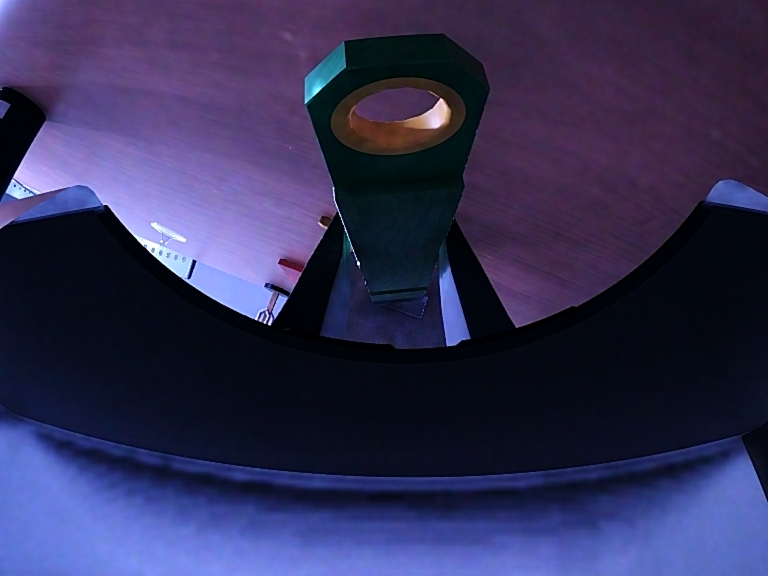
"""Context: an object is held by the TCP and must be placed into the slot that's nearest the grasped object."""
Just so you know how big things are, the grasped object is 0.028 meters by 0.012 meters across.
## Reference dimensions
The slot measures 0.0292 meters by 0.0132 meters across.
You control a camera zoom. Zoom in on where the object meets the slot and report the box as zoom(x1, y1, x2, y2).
zoom(330, 200, 460, 330)
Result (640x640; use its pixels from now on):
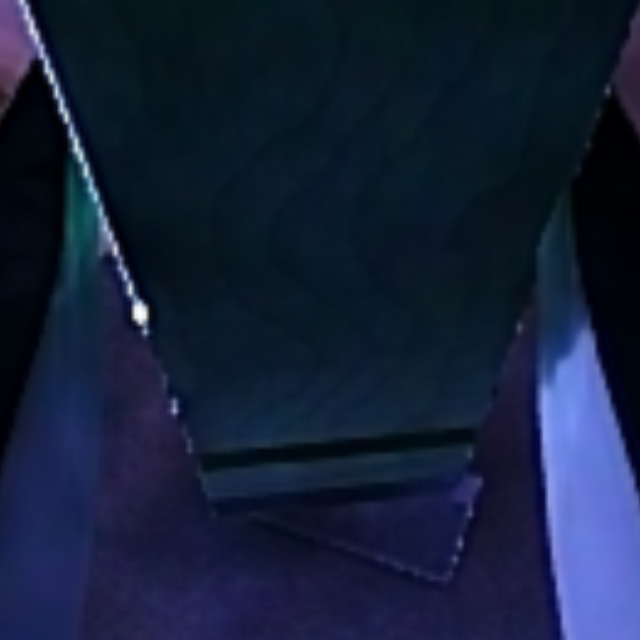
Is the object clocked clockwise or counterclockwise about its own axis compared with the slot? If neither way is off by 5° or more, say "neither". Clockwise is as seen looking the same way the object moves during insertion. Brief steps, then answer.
Across its leading end, its midline runs from (210, 467) to (452, 442)
Matched to the slot, that would run from (217, 415) to (446, 495)
So it's rolled about 25° counterclockwise
=> Counterclockwise
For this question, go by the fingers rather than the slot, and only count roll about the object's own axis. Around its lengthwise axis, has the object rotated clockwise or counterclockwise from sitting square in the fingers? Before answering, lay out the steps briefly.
Across its leading end, its midline runs from (210, 467) to (452, 442)
Square in the fingers, that would run from (210, 453) to (452, 456)
So it's rolled about 6° counterclockwise
=> Counterclockwise
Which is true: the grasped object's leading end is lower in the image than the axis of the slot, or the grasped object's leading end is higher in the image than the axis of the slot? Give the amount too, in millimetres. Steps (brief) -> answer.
Leading end at (331, 455), slot at (345, 489)
Gap along the axis ≈ 1.2 mm
Pushed straight in, it lands at (331, 457)
Its miss has a component of 32.0 px toward the top of the picture
Scale that way ≈ 8.44 px/mm
Offset = 32.0 / 8.44 = 3.8 mm
=> 3.8 mm higher
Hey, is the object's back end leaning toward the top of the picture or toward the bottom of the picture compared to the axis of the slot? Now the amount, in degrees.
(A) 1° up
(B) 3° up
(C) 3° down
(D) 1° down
C
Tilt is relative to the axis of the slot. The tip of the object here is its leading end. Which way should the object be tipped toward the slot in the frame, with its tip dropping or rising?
dropping
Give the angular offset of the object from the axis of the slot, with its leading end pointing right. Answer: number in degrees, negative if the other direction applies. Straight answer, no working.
0
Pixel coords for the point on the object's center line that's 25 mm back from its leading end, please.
(331, 410)
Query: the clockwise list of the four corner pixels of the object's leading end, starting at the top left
(205, 416), (446, 392), (457, 493), (215, 518)
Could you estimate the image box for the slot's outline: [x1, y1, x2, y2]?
[206, 395, 483, 584]
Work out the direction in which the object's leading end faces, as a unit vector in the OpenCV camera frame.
[0.03, 0.19, 0.98]
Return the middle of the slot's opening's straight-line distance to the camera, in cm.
22.7 cm
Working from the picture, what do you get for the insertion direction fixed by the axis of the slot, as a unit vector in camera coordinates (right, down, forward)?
[0.03, 0.24, 0.97]
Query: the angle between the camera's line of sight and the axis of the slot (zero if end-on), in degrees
12
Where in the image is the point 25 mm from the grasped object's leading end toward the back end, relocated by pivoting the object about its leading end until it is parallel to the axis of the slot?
(333, 399)
